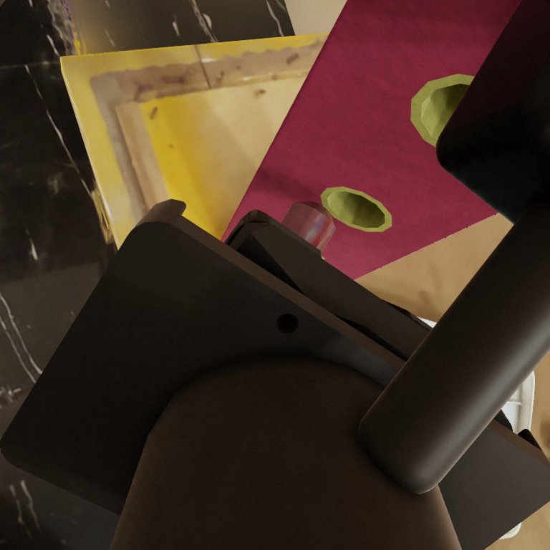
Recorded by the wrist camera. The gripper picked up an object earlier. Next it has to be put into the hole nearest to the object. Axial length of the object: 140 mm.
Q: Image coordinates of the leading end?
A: [318, 208]

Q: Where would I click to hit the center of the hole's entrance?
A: [355, 210]

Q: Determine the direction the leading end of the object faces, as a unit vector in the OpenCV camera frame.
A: [0.51, -0.85, 0.15]

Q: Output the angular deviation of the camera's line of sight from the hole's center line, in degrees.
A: 62.4

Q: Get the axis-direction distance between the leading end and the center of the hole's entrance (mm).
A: 7.4

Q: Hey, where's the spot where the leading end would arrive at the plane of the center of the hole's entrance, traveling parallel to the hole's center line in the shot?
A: [325, 194]

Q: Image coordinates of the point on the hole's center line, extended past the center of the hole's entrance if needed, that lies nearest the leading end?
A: [348, 225]

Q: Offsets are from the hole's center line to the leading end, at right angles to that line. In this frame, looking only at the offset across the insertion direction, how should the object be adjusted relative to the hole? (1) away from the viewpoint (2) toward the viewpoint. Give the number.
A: 1

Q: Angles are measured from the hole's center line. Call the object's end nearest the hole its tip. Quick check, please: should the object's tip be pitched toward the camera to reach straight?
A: No

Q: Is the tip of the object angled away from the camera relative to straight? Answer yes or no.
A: no
